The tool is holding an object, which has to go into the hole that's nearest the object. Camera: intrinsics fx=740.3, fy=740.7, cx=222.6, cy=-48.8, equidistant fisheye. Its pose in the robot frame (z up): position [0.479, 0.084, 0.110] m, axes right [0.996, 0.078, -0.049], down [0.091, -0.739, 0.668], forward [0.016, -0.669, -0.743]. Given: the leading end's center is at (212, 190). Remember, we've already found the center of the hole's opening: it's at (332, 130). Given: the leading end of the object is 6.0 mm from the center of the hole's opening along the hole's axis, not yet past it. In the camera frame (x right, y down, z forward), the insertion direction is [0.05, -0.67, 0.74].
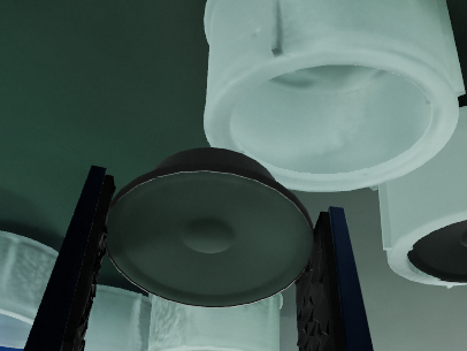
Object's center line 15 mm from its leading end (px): (208, 232)
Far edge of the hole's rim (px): (325, 182)
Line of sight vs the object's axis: 45 degrees
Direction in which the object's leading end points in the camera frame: [0.04, -0.44, 0.90]
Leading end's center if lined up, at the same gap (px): (333, 151)
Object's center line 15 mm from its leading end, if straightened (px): (208, 241)
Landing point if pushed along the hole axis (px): (213, 171)
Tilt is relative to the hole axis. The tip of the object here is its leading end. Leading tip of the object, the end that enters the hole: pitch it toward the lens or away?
Toward the lens
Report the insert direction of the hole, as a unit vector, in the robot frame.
[0.00, 0.00, -1.00]
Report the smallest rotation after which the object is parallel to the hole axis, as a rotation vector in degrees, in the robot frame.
[16, 1, 0]
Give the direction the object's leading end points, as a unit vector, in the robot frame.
[0.02, -0.28, -0.96]
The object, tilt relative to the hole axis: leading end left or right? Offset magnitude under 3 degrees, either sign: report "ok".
ok
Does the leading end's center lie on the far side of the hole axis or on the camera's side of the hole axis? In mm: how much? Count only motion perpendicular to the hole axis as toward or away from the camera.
Far side, 20 mm
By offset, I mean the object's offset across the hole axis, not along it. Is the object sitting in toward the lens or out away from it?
out
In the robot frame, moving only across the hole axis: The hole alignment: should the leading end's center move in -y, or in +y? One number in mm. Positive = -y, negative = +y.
-23
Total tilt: 16 degrees
